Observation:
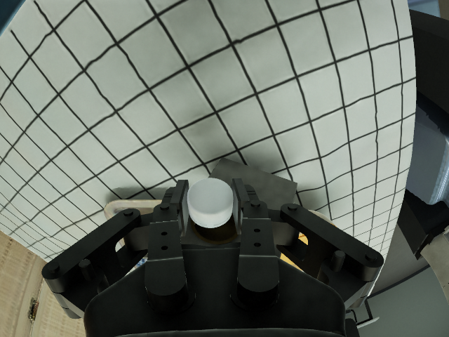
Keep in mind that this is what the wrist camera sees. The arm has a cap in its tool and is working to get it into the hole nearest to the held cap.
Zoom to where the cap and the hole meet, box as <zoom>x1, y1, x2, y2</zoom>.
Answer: <zoom>160, 190, 260, 290</zoom>
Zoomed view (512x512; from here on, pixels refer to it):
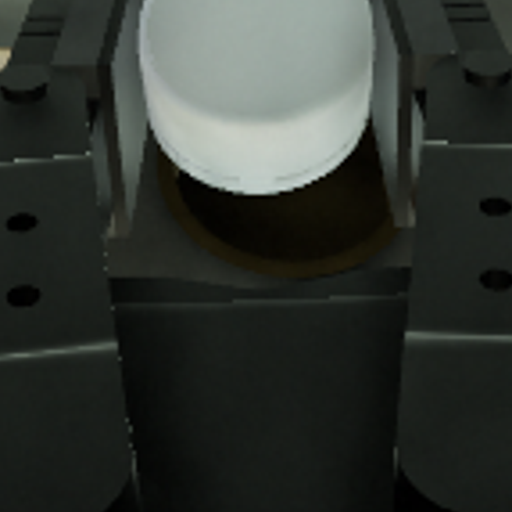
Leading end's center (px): [258, 96]
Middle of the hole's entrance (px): [287, 164]
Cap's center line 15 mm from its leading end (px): [255, 30]
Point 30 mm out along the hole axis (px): [309, 24]
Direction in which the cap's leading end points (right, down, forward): [-0.03, 0.69, 0.73]
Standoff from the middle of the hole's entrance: 13 mm
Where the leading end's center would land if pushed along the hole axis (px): [251, 152]
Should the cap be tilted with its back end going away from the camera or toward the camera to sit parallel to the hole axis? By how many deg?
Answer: Away, 7°
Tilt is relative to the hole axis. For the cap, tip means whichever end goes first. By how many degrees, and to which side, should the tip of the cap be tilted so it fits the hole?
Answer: 5° to the left
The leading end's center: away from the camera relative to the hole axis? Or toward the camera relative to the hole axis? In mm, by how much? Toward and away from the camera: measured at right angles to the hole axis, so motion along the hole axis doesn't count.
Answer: Away, 1 mm
